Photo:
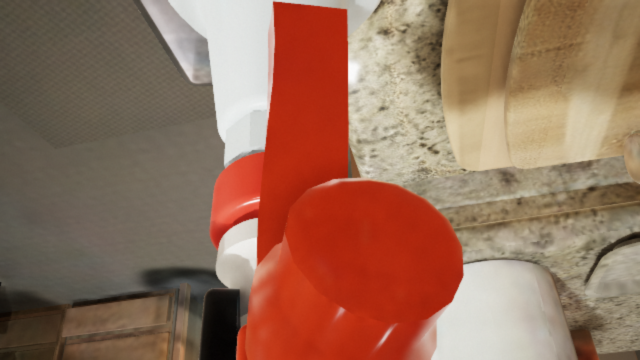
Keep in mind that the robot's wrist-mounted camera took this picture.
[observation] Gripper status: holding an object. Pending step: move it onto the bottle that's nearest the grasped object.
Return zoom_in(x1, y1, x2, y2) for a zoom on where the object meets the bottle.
zoom_in(120, 70, 410, 360)
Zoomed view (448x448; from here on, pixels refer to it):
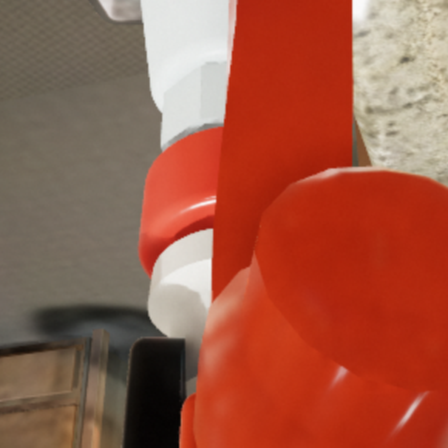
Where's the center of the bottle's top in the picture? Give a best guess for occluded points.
(239, 160)
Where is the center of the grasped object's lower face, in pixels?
(241, 194)
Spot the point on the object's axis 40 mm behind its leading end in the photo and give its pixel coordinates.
(241, 406)
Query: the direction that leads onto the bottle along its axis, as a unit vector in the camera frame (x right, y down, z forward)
[-0.05, -0.85, 0.53]
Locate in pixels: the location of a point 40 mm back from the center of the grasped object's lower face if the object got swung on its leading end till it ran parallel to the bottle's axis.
(242, 427)
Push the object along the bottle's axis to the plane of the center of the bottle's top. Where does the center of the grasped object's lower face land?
(241, 168)
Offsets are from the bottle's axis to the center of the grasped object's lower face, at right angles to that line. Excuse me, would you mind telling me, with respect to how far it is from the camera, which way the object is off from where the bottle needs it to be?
Too far from the camera
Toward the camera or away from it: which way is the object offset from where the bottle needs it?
Away
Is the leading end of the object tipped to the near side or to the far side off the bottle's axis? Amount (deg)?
Far side, 11°
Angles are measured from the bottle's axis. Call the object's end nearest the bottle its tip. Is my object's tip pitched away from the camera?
Yes.
